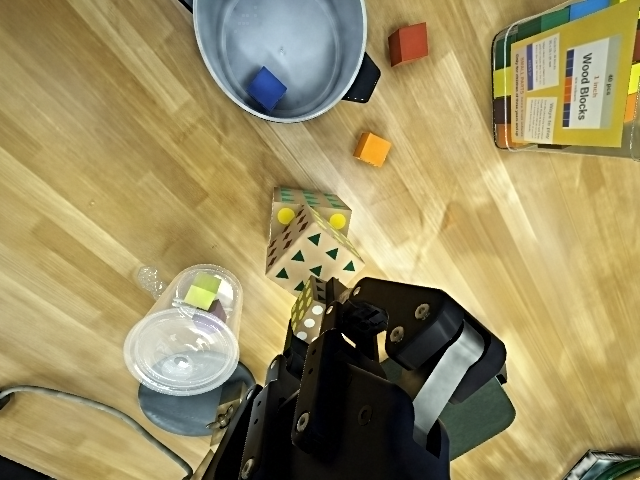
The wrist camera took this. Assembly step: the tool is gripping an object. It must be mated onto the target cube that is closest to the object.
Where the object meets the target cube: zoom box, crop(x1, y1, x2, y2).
crop(210, 200, 400, 390)
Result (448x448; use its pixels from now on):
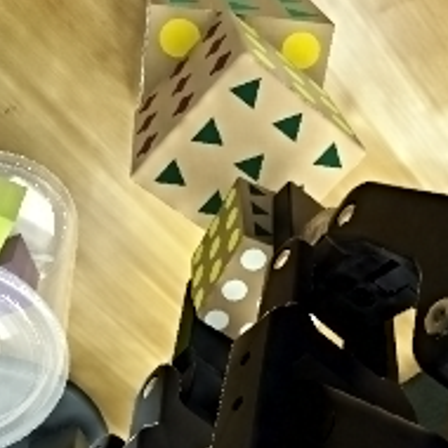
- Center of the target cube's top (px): (251, 166)
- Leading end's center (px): (260, 236)
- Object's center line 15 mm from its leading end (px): (264, 267)
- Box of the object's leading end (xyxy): [191, 175, 329, 292]
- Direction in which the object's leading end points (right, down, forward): [-0.08, -0.37, 0.93]
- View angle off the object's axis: 34°
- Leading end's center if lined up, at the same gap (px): (262, 201)
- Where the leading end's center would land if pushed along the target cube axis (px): (249, 198)
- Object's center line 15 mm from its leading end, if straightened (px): (268, 267)
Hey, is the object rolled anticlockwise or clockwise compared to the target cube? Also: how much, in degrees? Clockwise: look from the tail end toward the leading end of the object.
Anticlockwise, 15°
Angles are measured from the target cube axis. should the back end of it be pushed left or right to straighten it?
right
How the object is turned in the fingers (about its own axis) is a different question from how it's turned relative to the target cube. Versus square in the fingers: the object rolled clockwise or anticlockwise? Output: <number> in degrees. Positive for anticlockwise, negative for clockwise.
14
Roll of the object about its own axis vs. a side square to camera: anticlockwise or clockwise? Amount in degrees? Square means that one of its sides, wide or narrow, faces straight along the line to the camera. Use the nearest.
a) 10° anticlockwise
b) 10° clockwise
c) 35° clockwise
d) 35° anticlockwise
c
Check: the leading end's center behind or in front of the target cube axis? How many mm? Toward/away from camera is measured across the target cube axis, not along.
Behind, 10.7 mm
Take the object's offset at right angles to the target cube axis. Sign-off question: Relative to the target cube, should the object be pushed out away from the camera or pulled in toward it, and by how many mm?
In toward the camera, 10.7 mm
